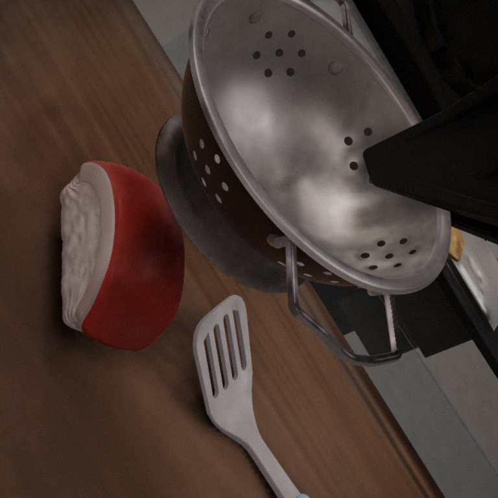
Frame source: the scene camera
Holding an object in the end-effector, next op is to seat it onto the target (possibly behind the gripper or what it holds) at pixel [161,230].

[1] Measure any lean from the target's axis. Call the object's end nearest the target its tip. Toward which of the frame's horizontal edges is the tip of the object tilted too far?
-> Toward the bottom edge
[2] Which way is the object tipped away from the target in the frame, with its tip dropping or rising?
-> dropping
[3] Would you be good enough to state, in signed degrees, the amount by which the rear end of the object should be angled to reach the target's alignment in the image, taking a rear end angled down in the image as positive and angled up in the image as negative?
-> +7°
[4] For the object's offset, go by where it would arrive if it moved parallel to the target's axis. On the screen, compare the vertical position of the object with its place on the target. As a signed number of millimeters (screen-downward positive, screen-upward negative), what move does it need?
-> -2.8 mm
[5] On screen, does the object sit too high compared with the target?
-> No
